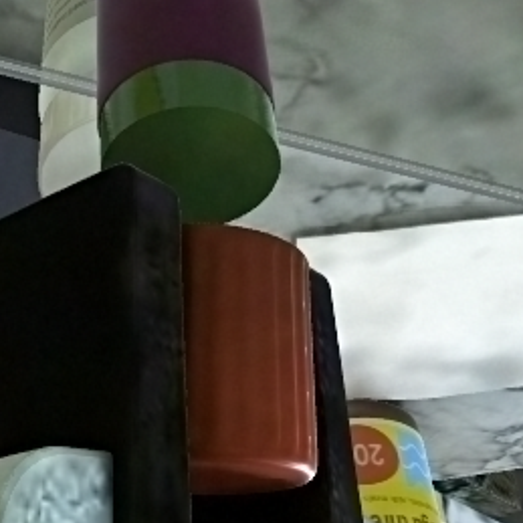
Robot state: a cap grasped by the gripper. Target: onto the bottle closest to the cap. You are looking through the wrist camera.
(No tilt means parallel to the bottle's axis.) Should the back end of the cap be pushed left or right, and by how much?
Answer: Right, 5°

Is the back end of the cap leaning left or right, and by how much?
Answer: Left, 5°

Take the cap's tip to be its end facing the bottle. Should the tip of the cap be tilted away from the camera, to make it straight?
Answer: Yes

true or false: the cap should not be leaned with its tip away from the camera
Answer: false

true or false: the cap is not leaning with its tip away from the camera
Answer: true

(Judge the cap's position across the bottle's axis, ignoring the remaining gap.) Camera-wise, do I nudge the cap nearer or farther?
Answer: nearer
